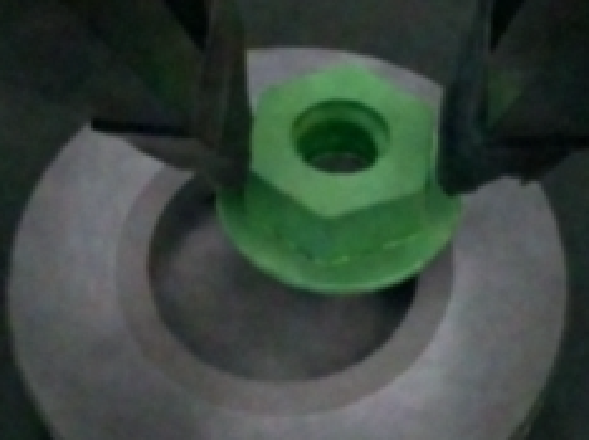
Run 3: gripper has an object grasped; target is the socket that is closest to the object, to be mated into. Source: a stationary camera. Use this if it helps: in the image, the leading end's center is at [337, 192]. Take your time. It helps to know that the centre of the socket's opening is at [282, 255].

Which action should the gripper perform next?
Swing the object's rear end 4° nearer to the camera, pivoting on its leading end. Move the object 7.9 mm to the left and 9.1 mm nearer to the camera. Then push it straight in.
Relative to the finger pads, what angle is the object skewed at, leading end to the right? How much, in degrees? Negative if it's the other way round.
-1
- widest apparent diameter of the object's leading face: 243 px
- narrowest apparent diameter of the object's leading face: 192 px
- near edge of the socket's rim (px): [281, 383]
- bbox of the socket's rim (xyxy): [147, 145, 420, 382]
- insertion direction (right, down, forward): [0.07, 0.54, 0.84]
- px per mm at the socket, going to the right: 7.2
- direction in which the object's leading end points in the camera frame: [0.06, 0.60, 0.80]
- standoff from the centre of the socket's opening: 2.0 mm
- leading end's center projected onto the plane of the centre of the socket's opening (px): [337, 200]
